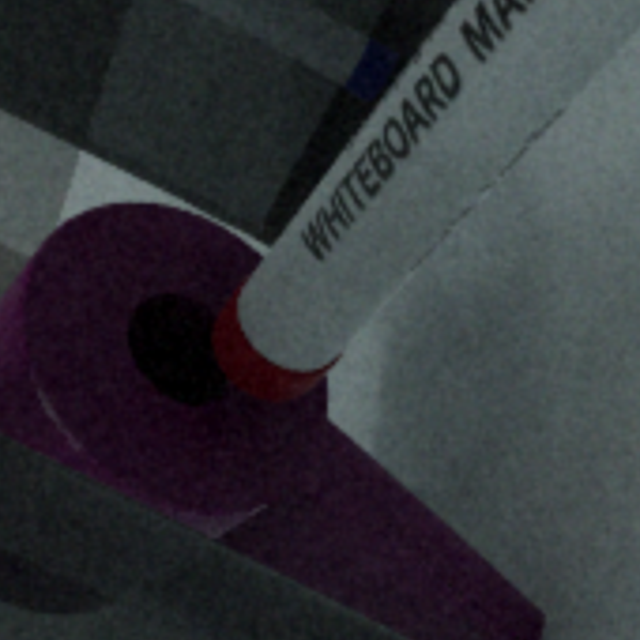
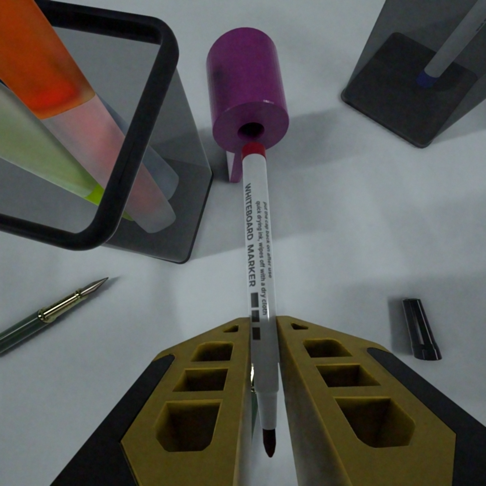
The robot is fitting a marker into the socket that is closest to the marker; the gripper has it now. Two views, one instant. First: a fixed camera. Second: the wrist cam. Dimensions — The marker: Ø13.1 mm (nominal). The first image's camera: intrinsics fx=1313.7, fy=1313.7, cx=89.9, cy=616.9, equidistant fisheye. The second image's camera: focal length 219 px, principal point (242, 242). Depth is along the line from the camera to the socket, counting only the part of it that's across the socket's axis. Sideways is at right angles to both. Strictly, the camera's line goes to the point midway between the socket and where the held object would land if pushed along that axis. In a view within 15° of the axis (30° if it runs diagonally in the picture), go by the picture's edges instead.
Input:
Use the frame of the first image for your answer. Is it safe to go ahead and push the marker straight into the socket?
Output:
No. Tilt the marker's back end 6 degrees toward the bottom of the picture and 8 degrees away from the viewer, pivoting on its leading end. Shift the marker 6.1 mm toward the top of the picture and 3.7 mm toward the viewer. Then slide it straight in.
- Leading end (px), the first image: (266, 349)
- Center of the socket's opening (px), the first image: (184, 348)
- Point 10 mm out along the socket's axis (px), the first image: (229, 306)
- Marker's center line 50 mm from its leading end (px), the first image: (491, 79)
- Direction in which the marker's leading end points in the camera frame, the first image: [-0.25, 0.26, 0.93]
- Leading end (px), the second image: (253, 150)
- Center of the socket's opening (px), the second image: (250, 132)
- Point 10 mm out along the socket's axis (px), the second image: (253, 149)
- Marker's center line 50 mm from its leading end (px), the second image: (258, 236)
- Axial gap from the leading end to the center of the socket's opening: 6.0 mm
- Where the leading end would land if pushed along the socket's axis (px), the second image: (252, 140)
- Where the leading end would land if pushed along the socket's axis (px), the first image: (239, 372)
